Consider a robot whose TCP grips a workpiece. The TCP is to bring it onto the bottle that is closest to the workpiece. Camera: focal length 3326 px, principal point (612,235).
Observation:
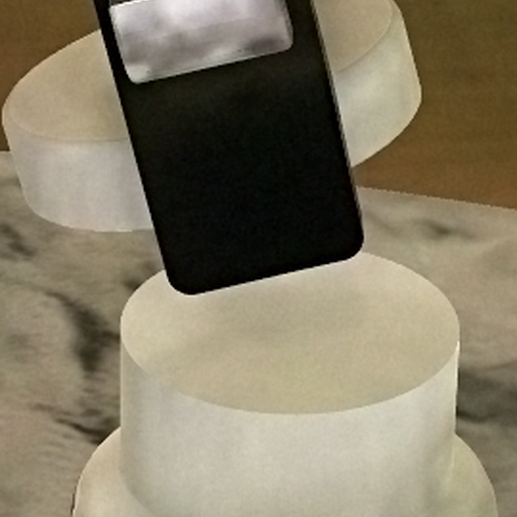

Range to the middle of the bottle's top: 40.4 cm
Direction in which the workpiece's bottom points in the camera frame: [0.21, 0.89, 0.39]
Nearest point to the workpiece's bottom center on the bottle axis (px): (296,117)
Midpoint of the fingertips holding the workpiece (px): (269,199)
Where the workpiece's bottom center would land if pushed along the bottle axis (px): (221,350)
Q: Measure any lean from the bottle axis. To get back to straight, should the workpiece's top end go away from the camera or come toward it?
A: Toward
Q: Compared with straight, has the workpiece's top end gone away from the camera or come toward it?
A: Away
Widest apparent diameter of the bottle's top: 342 px
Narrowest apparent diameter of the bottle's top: 171 px
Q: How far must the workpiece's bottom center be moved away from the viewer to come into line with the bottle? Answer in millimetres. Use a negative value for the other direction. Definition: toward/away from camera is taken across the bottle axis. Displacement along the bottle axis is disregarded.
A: 6.5
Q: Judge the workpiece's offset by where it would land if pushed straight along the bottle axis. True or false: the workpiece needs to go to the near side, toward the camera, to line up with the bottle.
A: False
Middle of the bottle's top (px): (290,323)
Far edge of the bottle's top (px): (291,241)
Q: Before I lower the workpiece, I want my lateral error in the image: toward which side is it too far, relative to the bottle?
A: The left.
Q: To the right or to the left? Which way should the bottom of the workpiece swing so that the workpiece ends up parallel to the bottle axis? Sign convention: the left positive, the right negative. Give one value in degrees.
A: 16
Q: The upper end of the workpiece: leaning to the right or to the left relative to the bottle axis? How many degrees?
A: Left, 16°
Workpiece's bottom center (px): (224,141)
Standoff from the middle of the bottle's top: 27.8 mm
